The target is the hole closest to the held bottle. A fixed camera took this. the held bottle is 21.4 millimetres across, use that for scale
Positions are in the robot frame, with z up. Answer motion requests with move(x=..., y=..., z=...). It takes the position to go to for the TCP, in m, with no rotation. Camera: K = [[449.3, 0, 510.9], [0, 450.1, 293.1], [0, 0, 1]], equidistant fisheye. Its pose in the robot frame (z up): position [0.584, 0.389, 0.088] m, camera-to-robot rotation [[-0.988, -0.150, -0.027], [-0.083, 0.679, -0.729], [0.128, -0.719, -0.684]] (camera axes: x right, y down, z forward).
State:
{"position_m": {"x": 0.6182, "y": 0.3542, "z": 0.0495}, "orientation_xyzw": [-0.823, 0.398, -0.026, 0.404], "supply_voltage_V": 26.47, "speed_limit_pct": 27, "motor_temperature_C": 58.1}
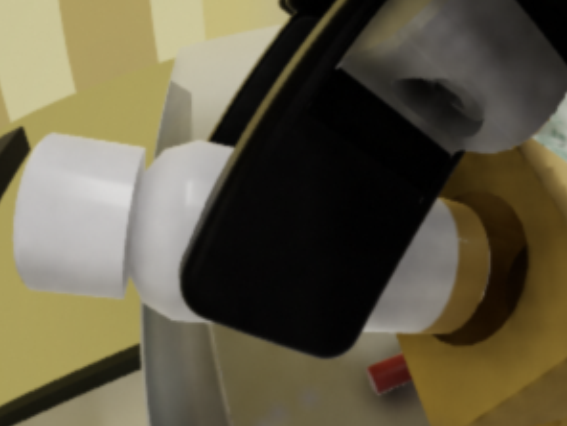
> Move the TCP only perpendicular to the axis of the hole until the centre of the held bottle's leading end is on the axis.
move(x=0.6183, y=0.3537, z=0.0499)
